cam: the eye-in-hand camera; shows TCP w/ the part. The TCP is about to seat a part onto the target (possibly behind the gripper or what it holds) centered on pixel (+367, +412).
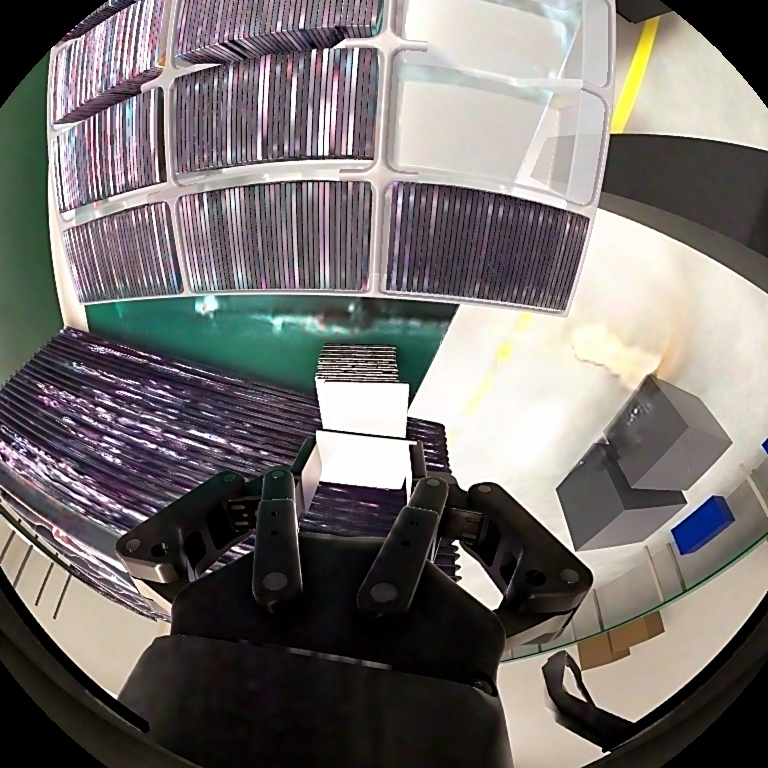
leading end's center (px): (363, 460)
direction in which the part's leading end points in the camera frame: [0.03, -0.66, 0.75]
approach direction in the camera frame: [0.03, -0.61, 0.79]
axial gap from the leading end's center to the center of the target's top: 35 mm

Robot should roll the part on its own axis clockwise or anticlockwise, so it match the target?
anticlockwise

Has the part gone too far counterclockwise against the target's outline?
No

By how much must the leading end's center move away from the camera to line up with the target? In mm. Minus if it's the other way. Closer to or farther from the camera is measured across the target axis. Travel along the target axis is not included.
-1

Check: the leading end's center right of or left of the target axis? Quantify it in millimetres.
0 mm

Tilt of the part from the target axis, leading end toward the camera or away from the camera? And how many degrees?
toward, 4°
